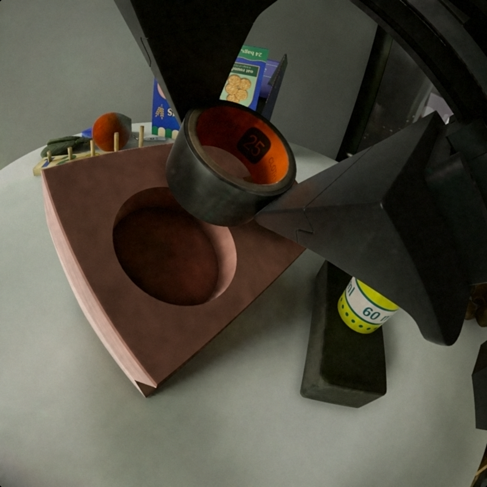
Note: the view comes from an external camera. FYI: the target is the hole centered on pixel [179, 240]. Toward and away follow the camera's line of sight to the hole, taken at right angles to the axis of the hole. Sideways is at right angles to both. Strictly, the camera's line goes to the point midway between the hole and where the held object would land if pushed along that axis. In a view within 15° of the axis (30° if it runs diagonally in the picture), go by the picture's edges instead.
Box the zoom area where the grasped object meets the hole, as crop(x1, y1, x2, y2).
crop(70, 100, 340, 370)
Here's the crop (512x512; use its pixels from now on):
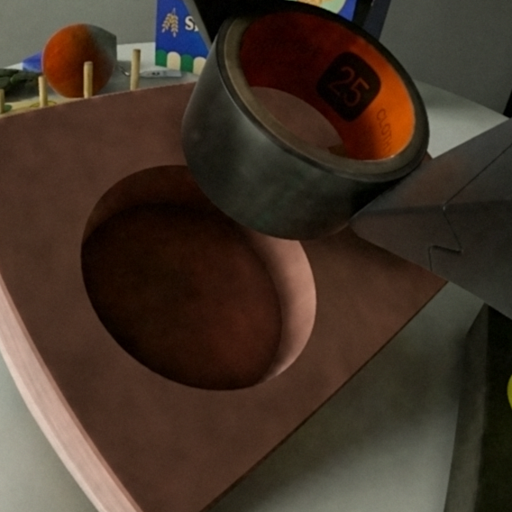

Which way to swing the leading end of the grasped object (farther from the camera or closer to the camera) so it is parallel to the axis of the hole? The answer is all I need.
Closer

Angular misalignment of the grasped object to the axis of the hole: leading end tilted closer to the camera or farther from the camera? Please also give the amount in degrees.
11 degrees farther

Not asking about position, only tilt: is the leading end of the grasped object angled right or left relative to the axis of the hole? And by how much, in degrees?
1 degree right

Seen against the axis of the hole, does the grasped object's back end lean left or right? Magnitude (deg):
1 degree left

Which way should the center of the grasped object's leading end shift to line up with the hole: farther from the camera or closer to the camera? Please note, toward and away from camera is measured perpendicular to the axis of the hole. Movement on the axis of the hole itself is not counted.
Closer

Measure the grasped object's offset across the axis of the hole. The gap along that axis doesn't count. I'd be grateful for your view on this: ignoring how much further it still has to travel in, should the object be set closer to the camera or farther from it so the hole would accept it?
closer
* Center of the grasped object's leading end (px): (280, 149)
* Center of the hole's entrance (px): (208, 265)
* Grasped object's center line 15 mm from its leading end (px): (310, 111)
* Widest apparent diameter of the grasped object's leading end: 200 px
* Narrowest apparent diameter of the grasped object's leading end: 148 px
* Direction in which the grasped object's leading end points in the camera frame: [-0.49, 0.33, 0.81]
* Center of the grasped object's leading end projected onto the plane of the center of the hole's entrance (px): (256, 178)
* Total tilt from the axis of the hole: 11 degrees
